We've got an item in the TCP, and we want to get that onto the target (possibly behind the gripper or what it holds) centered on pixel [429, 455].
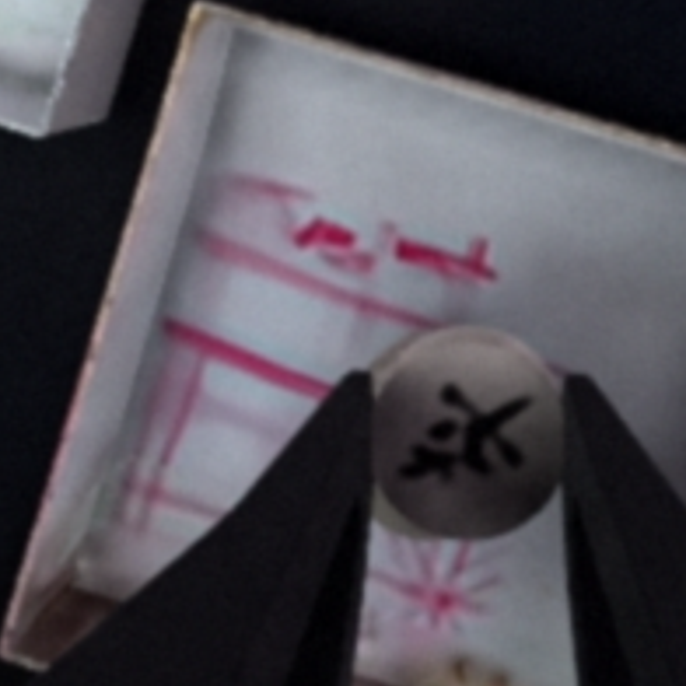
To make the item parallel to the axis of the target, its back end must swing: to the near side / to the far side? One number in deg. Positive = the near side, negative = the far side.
1

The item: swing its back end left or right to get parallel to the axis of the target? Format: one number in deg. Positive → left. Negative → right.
0

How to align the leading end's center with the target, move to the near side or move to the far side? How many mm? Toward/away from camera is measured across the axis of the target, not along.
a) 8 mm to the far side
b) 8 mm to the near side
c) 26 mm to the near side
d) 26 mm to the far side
a

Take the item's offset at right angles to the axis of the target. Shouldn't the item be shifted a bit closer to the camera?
No
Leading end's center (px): (469, 416)
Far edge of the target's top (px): (419, 543)
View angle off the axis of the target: 19°
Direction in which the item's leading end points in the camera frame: [0.01, -0.02, 1.00]
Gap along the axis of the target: 6 mm
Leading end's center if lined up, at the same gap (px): (426, 469)
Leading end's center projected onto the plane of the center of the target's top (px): (469, 404)
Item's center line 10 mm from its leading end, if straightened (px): (468, 439)
